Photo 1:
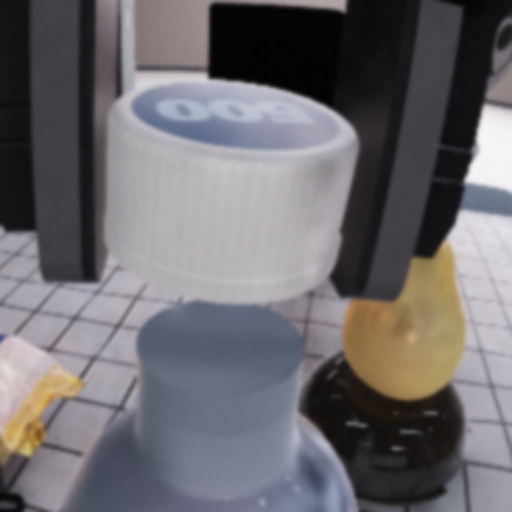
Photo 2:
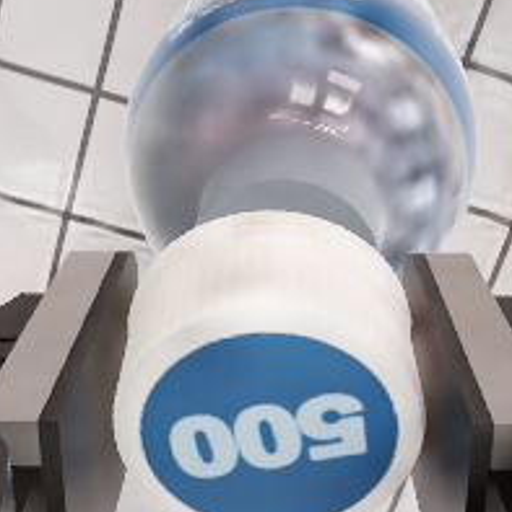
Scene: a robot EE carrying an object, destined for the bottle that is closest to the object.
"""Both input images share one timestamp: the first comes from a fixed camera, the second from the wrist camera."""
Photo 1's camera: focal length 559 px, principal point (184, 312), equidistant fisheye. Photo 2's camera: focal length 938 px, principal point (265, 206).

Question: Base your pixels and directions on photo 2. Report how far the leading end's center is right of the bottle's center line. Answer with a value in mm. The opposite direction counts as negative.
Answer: -0.6
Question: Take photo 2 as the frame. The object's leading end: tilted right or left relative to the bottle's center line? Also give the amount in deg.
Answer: 5° left
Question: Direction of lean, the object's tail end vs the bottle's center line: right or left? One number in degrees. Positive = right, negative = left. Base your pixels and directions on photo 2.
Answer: 5
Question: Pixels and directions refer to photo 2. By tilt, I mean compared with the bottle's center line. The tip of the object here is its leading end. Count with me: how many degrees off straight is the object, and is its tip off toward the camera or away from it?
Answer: 7 degrees, toward the camera.
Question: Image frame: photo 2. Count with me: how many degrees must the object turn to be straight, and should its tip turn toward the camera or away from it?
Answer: 7 degrees, away from the camera.
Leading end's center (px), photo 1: (221, 233)
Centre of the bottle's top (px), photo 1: (220, 341)
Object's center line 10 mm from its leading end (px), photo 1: (229, 164)
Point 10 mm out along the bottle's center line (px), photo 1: (223, 281)
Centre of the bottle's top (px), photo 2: (283, 270)
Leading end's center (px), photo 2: (269, 331)
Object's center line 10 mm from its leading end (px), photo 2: (269, 389)
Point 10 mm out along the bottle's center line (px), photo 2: (278, 305)
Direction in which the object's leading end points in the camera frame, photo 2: [0.01, -0.47, 0.88]
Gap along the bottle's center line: 17.1 mm
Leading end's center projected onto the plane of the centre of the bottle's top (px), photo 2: (278, 268)
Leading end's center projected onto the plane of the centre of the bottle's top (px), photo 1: (216, 340)
